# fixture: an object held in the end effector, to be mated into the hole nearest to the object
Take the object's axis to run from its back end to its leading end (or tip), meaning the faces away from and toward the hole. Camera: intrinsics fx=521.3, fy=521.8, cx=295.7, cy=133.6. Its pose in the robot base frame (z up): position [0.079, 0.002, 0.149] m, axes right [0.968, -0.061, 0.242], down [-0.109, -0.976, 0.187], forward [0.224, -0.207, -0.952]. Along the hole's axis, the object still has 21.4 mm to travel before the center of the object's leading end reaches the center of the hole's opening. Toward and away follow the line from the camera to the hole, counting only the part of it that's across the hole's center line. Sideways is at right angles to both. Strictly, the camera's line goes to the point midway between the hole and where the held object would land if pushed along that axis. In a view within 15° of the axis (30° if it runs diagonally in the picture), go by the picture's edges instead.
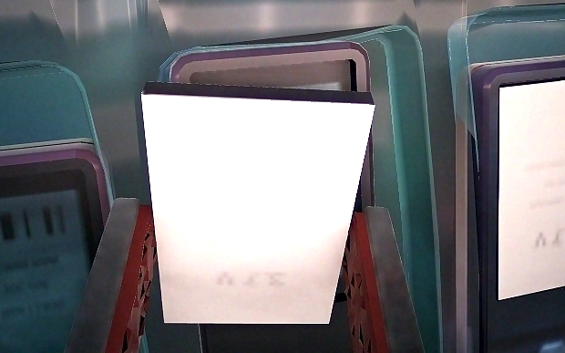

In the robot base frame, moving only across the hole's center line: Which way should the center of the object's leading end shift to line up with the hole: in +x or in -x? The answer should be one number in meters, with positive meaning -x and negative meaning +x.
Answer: -0.012
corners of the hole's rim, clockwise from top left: (187, 71), (357, 57), (366, 298), (214, 327)
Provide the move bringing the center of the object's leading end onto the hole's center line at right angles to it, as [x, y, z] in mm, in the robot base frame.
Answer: [11.8, -3.3, 0.0]
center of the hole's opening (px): (284, 194)
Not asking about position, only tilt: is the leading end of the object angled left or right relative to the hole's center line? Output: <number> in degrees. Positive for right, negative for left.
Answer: 21
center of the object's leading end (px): (253, 216)
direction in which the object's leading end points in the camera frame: [-0.05, -0.59, 0.80]
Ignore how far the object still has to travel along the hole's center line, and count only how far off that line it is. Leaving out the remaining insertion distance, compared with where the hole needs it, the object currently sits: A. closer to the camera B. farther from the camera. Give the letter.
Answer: A
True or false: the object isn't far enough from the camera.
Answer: True
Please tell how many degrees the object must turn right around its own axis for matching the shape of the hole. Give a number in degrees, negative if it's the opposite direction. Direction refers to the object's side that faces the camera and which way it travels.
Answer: -5
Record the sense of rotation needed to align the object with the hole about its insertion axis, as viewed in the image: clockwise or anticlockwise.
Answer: anticlockwise
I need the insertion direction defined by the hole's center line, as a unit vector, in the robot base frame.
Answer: [0.00, 0.00, -1.00]
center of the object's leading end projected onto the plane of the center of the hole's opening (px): (239, 188)
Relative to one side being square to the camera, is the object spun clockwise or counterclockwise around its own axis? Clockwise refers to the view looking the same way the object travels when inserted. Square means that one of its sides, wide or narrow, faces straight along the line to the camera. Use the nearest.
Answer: clockwise
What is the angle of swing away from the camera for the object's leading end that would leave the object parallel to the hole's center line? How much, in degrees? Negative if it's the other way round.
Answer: 18
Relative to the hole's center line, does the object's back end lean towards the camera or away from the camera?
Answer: away
